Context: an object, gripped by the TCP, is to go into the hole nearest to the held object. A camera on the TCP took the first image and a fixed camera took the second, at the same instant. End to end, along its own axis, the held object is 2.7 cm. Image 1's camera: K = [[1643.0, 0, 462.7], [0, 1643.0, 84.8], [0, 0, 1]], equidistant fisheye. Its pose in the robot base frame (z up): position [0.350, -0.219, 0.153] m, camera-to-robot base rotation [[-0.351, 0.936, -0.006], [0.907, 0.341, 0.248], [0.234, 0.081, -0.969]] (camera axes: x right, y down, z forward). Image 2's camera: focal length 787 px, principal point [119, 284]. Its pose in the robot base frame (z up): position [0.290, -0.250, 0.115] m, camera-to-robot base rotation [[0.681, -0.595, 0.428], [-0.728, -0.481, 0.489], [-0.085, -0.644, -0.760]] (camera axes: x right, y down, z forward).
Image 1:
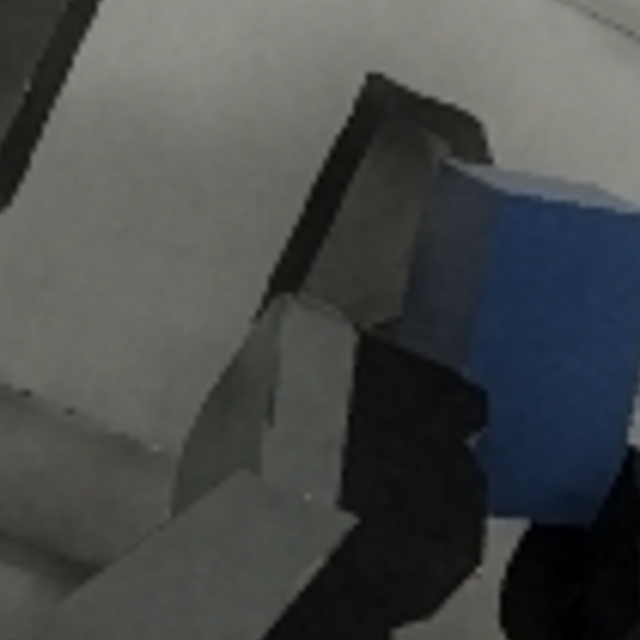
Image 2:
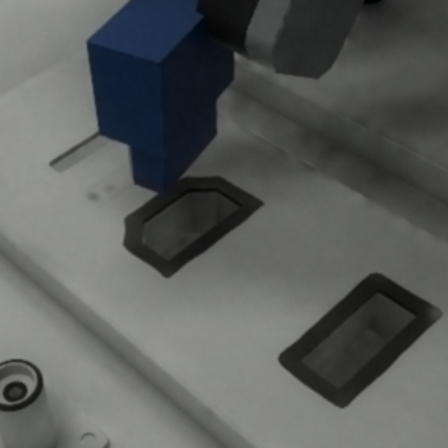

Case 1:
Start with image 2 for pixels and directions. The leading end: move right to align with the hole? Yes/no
Yes
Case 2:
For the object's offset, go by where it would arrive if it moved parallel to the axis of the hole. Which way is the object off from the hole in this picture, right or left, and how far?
Left, 2.1 mm
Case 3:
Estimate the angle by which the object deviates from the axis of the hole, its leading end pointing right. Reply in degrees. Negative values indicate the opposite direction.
1
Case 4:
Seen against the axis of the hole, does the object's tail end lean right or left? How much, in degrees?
Left, 1°
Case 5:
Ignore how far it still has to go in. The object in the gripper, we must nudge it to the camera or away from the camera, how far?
To the camera, 3.5 mm.
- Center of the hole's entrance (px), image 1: [389, 233]
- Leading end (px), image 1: [455, 286]
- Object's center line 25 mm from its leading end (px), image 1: [548, 359]
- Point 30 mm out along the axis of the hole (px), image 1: [473, 306]
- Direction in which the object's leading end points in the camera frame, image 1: [-0.25, -0.08, 0.97]
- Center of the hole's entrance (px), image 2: [185, 218]
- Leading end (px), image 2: [171, 157]
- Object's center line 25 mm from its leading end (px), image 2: [162, 23]
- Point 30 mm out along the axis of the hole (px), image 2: [181, 72]
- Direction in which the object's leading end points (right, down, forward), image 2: [0.10, 0.64, 0.76]
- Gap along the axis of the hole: 11.1 mm
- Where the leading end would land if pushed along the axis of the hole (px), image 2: [173, 204]
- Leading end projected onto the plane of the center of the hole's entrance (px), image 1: [426, 260]
